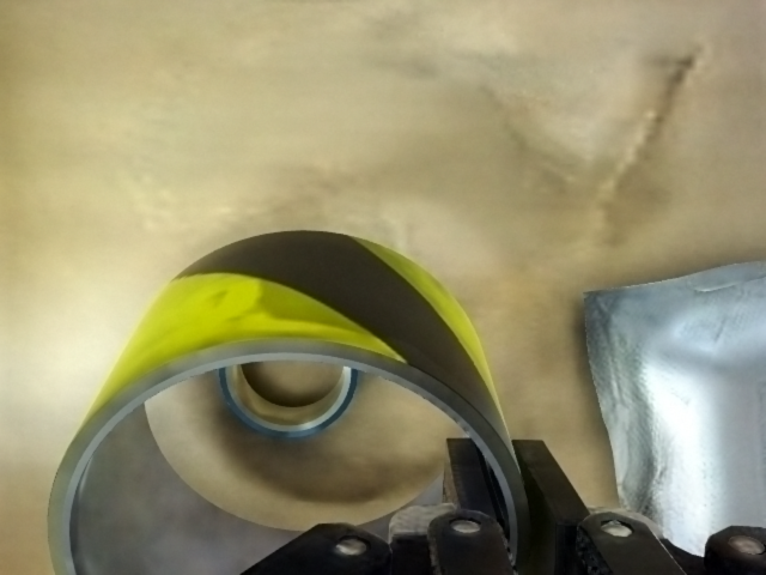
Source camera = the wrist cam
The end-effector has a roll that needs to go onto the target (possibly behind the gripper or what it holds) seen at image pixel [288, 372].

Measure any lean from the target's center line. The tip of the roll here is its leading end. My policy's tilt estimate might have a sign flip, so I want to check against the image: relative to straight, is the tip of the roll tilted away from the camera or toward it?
The tip is tilted toward the camera.

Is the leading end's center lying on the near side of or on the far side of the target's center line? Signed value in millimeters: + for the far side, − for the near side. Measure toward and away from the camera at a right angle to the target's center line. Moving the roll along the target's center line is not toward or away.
3.0

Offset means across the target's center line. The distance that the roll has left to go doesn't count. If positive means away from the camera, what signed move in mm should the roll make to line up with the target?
-3.0 mm

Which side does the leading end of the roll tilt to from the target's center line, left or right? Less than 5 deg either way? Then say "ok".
ok

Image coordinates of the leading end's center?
[308, 400]

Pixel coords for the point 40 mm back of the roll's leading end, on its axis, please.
[297, 508]

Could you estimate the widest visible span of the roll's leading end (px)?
362 px

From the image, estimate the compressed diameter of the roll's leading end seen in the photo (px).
313 px

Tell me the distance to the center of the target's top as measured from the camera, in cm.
19.8 cm

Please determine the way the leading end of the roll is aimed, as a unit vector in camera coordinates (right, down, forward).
[-0.03, -0.39, 0.92]

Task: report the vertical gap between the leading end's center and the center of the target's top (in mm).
8.0 mm

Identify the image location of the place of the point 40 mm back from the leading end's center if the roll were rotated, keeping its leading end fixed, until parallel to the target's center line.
[296, 475]

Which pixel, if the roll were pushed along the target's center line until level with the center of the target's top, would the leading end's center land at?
[310, 389]
